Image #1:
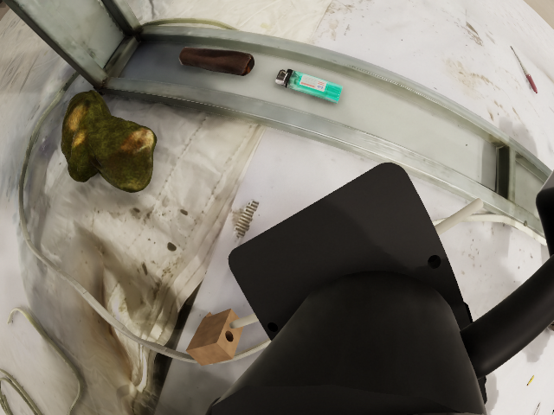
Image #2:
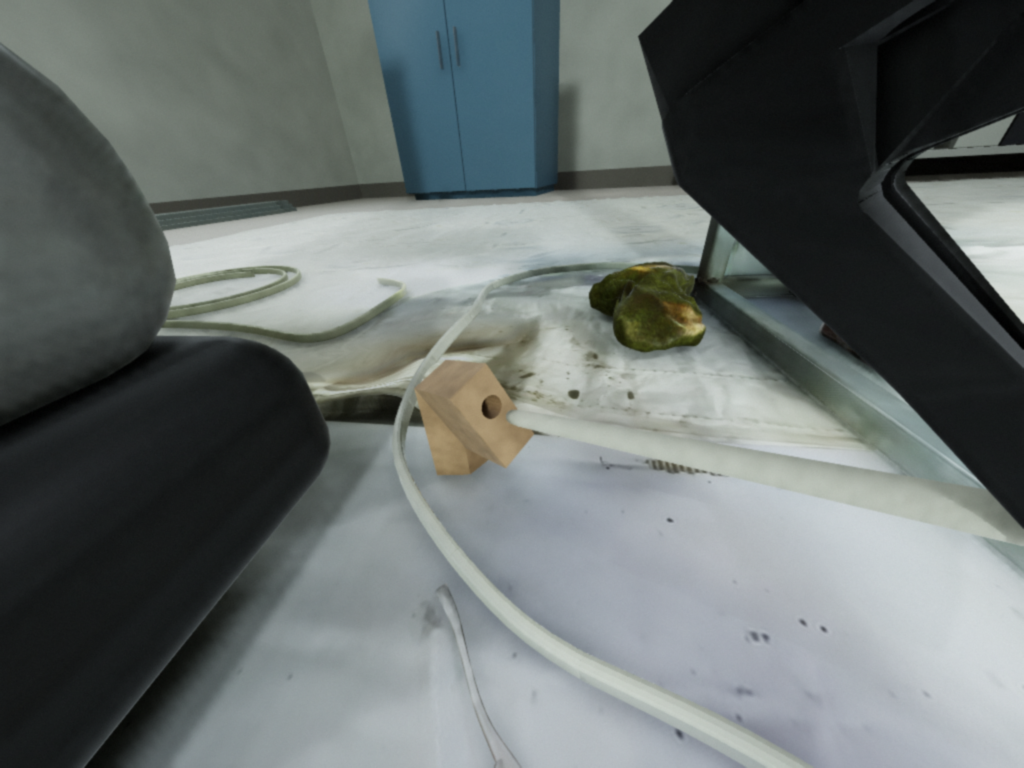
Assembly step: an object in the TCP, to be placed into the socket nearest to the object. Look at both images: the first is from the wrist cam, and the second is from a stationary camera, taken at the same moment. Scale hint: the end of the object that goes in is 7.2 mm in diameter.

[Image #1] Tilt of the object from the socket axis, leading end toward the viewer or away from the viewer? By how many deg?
away, 3 degrees
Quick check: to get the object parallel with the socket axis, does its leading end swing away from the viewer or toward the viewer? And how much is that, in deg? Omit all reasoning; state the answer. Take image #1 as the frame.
toward, 3 degrees
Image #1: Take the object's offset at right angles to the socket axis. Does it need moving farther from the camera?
No.
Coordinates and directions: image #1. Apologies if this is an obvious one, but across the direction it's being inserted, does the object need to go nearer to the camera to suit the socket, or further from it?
nearer
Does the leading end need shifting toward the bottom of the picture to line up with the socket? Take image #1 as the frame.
yes
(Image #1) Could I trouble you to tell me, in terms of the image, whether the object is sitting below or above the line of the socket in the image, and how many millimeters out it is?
Above, 8.3 mm
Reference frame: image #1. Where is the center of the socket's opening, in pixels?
(229, 336)
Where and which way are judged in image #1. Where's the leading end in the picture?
(230, 326)
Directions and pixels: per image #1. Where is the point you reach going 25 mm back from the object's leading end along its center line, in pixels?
(252, 318)
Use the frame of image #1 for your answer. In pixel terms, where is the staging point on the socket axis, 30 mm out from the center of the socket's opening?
(258, 327)
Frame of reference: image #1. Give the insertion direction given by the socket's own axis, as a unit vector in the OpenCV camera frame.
[-0.84, 0.48, 0.25]
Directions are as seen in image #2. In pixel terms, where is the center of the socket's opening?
(491, 407)
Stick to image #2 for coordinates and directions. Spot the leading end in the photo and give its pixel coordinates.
(508, 415)
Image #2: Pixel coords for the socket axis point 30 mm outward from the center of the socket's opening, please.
(538, 420)
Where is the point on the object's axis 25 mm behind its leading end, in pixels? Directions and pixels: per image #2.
(547, 423)
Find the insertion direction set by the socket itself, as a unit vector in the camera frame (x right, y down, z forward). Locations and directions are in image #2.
[-0.61, -0.10, 0.79]
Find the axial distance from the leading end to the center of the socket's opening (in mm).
0.9 mm
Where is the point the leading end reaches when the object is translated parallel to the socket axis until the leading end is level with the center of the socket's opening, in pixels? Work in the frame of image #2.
(507, 415)
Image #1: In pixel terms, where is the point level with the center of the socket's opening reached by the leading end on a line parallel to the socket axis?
(229, 326)
